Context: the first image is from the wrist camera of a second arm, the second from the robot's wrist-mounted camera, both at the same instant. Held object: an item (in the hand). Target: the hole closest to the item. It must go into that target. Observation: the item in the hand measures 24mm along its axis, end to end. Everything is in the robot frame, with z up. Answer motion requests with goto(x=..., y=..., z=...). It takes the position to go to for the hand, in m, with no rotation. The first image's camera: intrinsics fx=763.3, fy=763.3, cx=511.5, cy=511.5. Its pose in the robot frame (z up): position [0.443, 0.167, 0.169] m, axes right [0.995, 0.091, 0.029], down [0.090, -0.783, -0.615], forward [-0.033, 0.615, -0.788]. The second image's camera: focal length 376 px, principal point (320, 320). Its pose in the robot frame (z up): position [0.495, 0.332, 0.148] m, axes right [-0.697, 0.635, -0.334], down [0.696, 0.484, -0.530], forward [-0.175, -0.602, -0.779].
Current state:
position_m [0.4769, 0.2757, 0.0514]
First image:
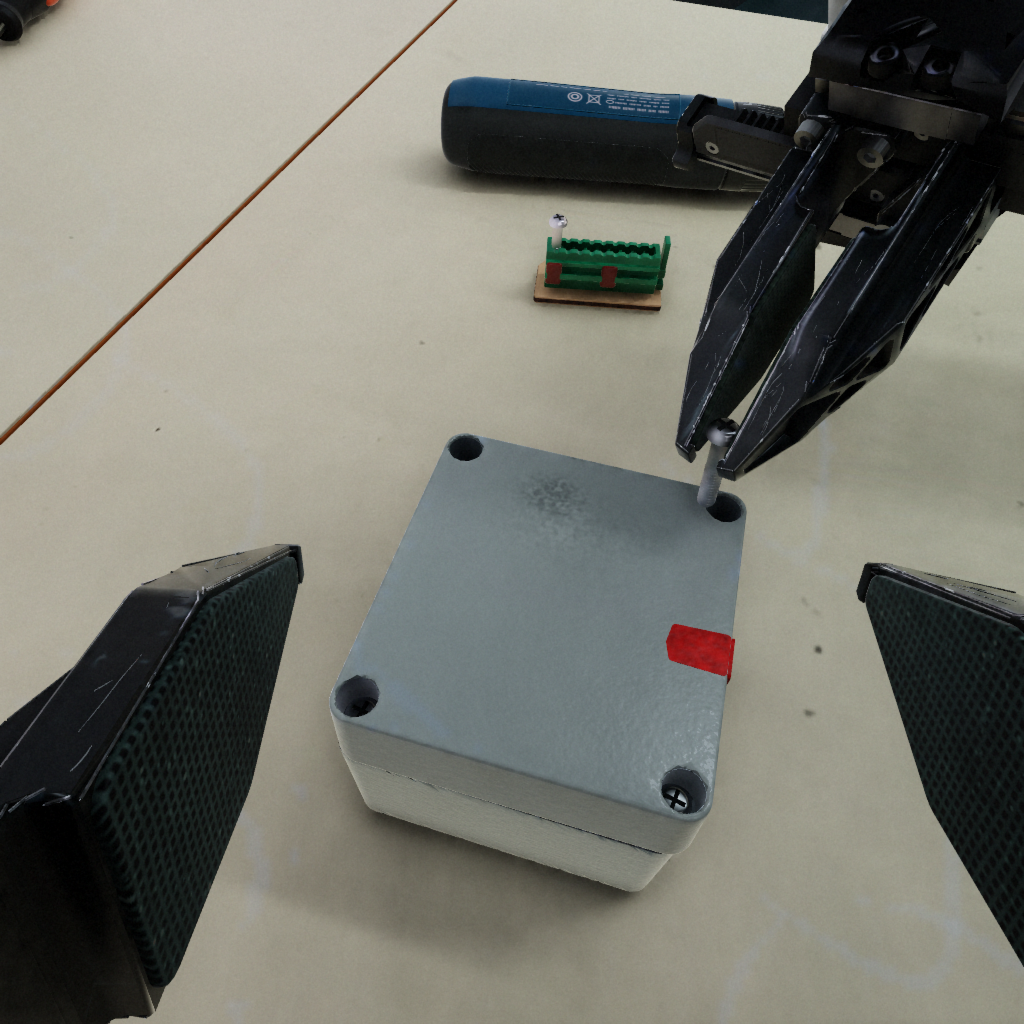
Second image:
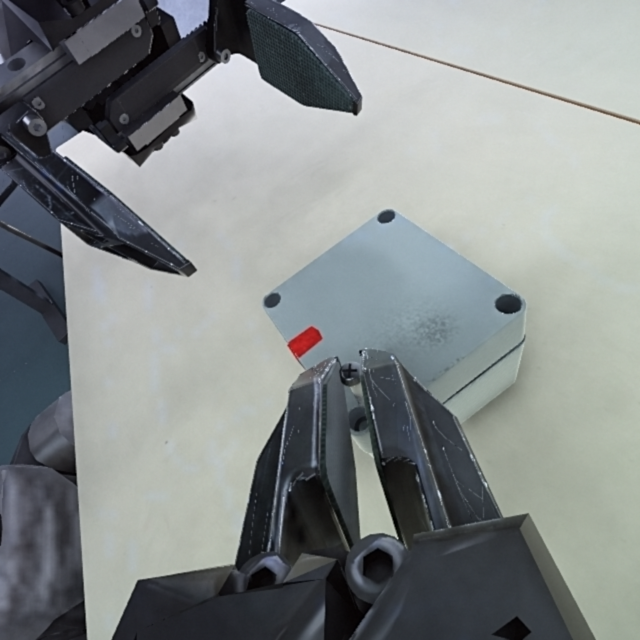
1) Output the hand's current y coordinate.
0.2757 m
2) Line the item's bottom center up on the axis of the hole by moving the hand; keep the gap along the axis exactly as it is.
goto(x=0.4819, y=0.2766, z=0.0514)
